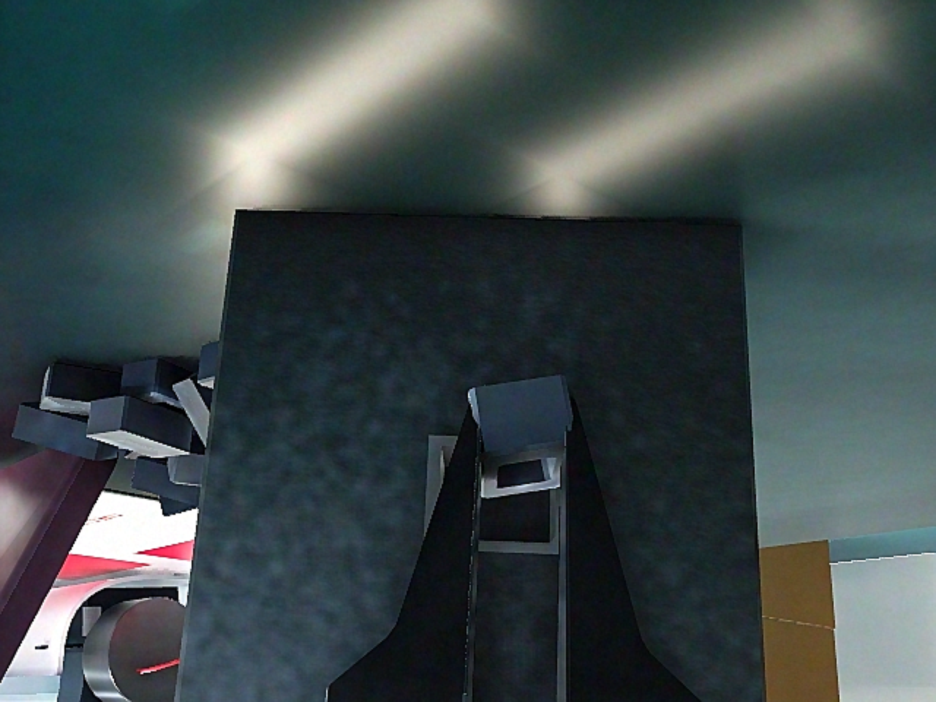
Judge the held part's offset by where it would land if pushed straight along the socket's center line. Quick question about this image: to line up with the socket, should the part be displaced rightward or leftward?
It should be displaced leftward.
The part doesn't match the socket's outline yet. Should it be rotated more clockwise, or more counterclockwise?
It should be rotated more clockwise.
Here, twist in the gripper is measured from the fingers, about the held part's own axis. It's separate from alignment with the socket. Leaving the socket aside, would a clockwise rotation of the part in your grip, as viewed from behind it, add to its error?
No
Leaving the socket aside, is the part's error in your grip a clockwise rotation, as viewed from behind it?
No
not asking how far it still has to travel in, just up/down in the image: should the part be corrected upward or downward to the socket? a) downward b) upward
a
